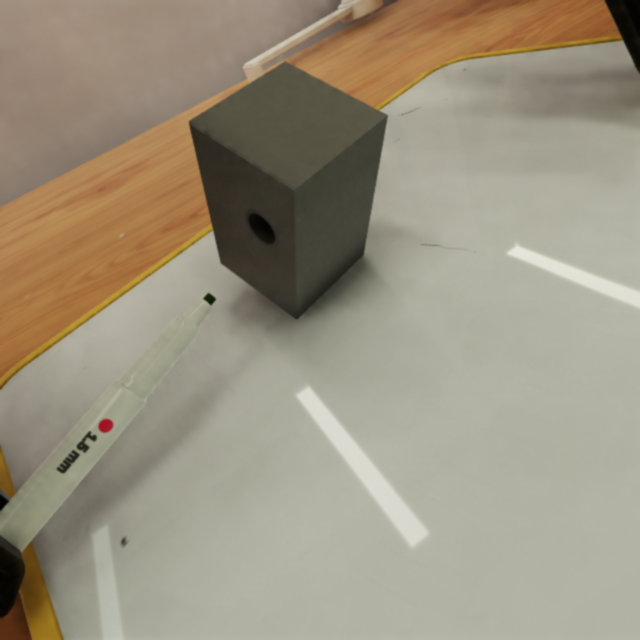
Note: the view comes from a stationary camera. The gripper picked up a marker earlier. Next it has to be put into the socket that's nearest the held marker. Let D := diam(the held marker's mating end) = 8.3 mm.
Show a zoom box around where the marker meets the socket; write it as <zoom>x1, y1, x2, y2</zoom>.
<zoom>90, 170, 310, 390</zoom>
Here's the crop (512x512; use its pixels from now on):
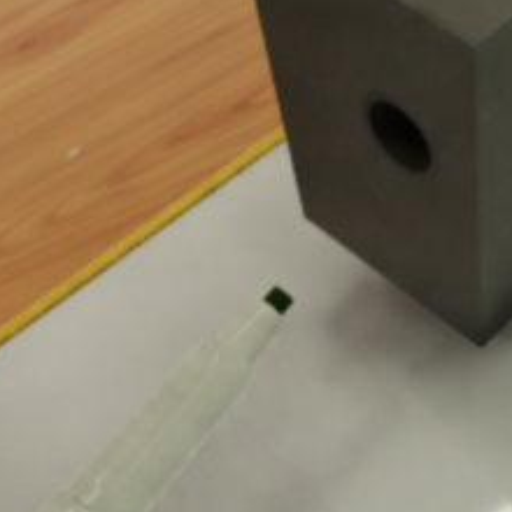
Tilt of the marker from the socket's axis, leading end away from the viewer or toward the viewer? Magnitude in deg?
5.9 degrees toward
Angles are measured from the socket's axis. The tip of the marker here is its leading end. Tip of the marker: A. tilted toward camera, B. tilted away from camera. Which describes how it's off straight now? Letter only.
A
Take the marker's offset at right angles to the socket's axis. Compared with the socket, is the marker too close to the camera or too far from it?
Too far
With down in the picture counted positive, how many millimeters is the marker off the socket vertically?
5.6 mm
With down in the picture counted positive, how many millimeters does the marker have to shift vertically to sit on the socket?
-5.6 mm
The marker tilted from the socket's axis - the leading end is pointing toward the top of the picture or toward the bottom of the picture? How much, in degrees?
9.1 degrees up
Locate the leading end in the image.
x=283, y=294
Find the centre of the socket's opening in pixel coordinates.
x=399, y=137
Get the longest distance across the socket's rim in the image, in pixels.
87
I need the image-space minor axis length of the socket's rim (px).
39
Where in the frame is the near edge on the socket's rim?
x=414, y=123
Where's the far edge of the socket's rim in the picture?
x=385, y=149
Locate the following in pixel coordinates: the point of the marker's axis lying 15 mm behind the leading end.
x=201, y=390
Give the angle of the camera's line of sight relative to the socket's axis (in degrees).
63.0
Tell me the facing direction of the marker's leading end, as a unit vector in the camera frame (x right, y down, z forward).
[0.57, -0.76, 0.29]
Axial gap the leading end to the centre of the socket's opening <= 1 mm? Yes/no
No
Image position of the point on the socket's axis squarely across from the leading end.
x=257, y=252
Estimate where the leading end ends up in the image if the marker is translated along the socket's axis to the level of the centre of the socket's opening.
x=420, y=178
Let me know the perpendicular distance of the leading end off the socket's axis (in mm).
6.3
